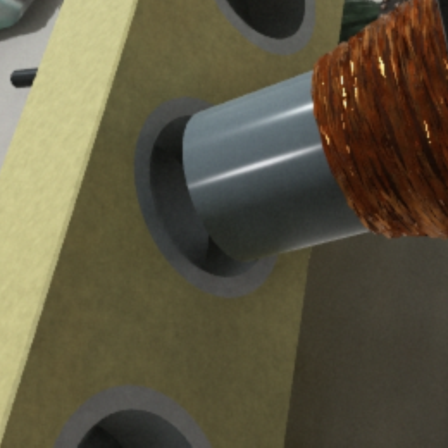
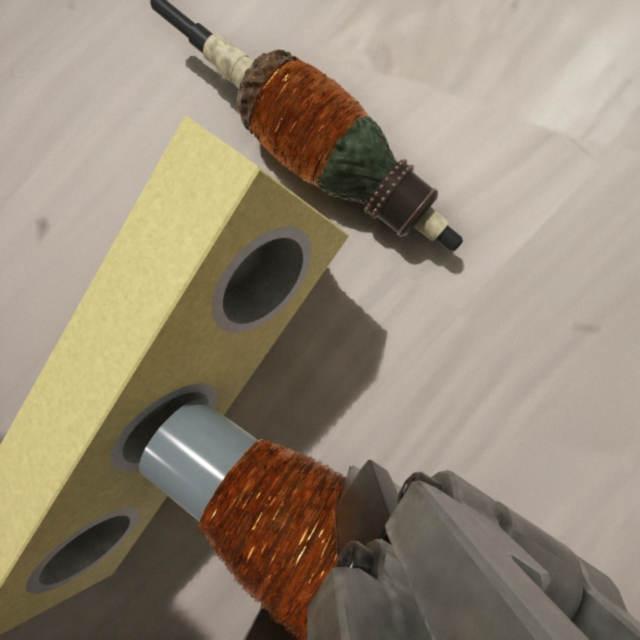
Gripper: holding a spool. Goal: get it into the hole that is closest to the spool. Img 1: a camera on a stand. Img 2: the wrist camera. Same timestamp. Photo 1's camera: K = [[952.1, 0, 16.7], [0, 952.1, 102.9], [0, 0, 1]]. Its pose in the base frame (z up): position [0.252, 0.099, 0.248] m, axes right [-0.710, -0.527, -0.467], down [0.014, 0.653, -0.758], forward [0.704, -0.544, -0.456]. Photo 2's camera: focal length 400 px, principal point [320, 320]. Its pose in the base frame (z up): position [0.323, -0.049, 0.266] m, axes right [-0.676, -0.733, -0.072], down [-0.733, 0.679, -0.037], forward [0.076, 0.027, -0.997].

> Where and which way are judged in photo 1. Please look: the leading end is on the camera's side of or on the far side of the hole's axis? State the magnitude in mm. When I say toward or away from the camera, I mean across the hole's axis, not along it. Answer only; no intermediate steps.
camera's side, 0.2 mm
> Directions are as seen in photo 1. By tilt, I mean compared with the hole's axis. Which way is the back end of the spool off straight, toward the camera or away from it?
Away from the camera, by 13°.
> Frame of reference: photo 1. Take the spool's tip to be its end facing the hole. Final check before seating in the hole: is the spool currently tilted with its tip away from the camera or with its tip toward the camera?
It is tilted with its tip 13° toward the camera.
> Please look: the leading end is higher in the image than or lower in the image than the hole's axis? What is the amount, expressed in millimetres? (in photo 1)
higher, 0.6 mm
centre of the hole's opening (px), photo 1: [211, 194]
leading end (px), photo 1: [226, 185]
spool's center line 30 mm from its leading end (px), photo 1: [411, 128]
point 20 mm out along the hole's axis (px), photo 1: [310, 158]
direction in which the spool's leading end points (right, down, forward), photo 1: [-0.74, 0.32, 0.59]
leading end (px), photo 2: [174, 436]
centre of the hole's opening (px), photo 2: [168, 427]
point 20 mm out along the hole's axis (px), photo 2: [209, 479]
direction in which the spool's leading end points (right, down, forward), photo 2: [-0.83, -0.50, 0.24]
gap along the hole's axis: 3.7 mm
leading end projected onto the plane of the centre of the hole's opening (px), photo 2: [167, 427]
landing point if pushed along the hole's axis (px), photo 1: [209, 191]
